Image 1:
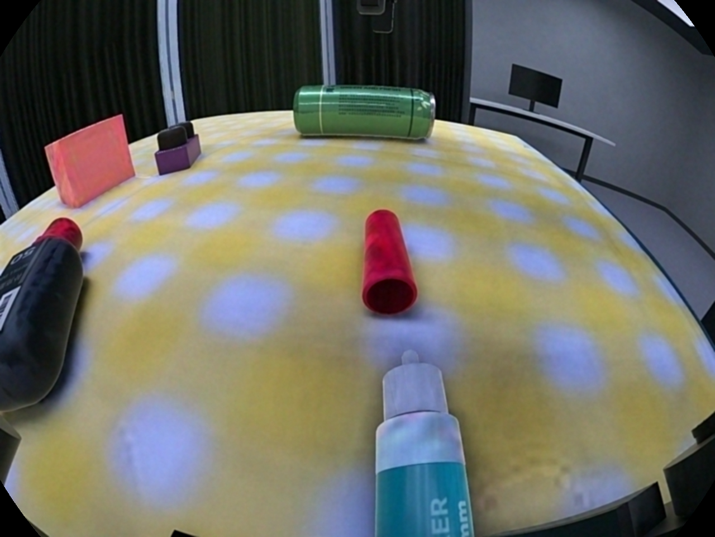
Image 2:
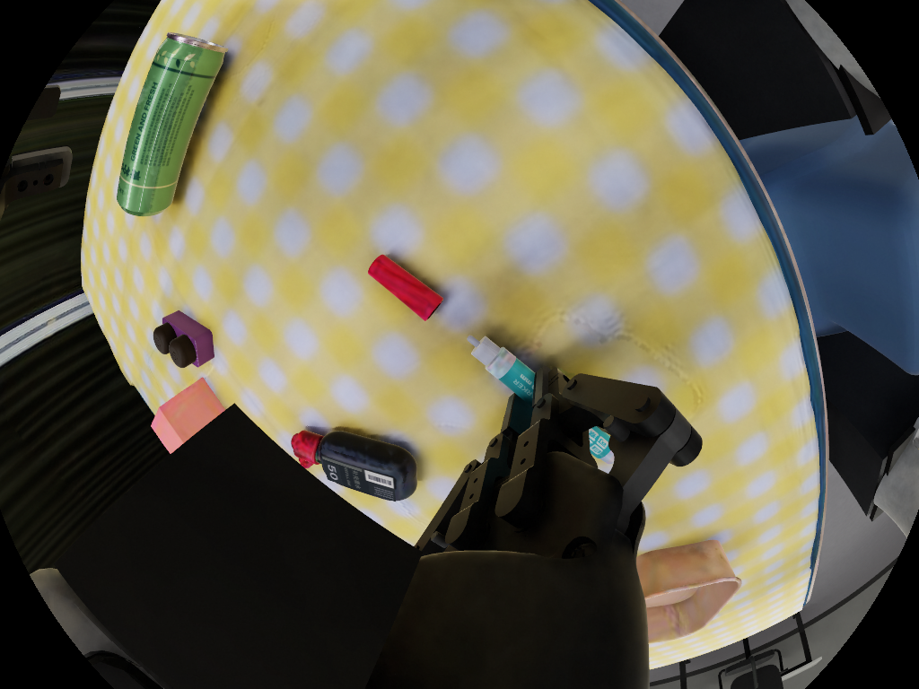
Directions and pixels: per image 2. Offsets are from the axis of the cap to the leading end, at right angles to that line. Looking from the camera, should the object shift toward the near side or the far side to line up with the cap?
Far side

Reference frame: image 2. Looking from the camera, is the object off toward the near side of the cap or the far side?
Near side

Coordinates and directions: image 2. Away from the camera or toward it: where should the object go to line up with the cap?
Away from it
